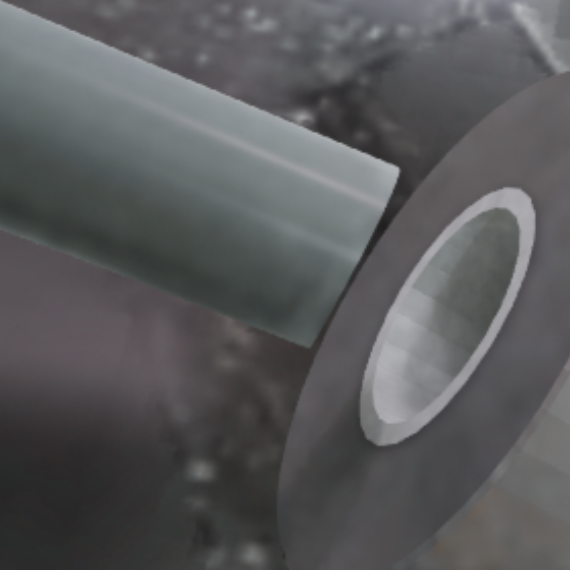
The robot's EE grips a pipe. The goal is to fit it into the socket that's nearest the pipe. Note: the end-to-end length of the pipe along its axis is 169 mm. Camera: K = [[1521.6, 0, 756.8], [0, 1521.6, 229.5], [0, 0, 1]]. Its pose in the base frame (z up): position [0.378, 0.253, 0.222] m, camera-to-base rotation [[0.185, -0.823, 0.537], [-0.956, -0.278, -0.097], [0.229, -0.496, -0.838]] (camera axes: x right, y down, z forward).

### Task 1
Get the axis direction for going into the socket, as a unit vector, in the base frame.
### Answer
[0.00, -0.86, -0.50]
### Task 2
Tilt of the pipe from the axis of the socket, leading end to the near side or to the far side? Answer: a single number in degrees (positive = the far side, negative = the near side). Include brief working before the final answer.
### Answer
If it were straight, the pipe would be seen about 71° from end-on
It's seen about 84° from end-on
Its back end leans 84 - 71 = 13° to the far side, so its leading end points to the near side
Answer: -13
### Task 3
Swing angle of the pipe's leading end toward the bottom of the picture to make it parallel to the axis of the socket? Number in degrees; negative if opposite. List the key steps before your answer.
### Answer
Leading end at (360, 259)
30 mm back along its center line: (79, 149)
If it were straight, that would be at (102, 112)
The difference has a component of 44.5 px toward the bottom of the picture
At about 10.18 px/mm, that's 44.5 / 10.18 = 4.4 mm
Its back end leans asin(4.4 / 30) = 8° that way, so its leading end points toward the top of the picture
Answer: 8
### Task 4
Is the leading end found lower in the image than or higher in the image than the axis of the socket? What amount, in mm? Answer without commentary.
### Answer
0.5 mm higher
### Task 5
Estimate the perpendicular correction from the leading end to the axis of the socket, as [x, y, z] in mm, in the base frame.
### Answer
[-0.1, 0.4, -0.7]
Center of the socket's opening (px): (444, 312)
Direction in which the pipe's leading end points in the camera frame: [0.87, 0.38, 0.32]
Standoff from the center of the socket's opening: 11.7 mm
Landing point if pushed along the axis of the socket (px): (449, 310)
